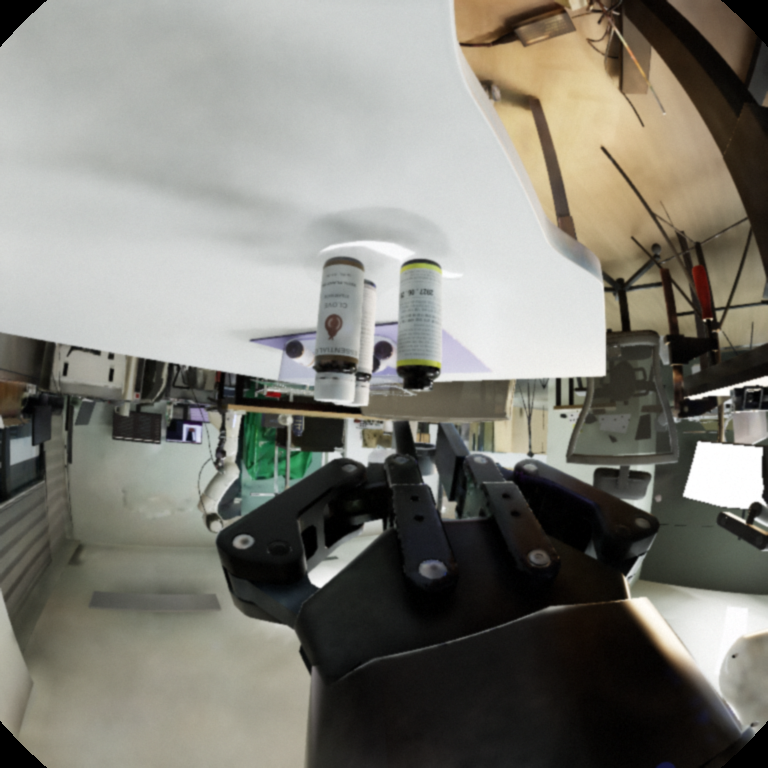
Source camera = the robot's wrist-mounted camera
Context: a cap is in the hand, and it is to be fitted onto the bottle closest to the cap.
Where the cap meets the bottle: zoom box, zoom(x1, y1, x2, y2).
zoom(360, 360, 470, 470)
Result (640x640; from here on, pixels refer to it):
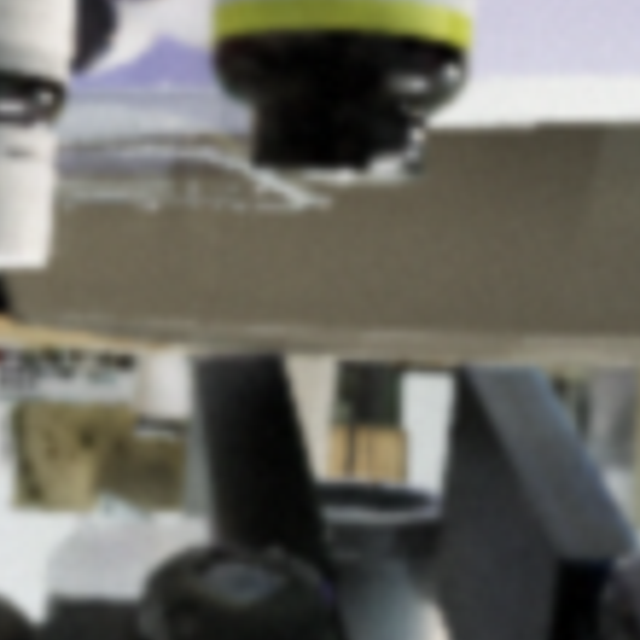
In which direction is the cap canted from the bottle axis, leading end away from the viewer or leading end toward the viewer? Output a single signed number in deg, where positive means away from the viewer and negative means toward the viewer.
-6
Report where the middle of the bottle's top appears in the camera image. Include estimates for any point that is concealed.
(337, 173)
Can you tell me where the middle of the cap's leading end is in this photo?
(342, 496)
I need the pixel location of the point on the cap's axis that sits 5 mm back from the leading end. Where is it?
(338, 552)
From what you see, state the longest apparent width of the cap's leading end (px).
243
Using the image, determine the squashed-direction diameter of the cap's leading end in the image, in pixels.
41
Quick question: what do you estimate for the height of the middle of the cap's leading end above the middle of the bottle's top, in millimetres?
28.7
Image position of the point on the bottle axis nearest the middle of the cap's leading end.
(323, 494)
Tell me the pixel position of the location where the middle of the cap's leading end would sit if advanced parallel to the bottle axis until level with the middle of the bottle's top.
(356, 171)
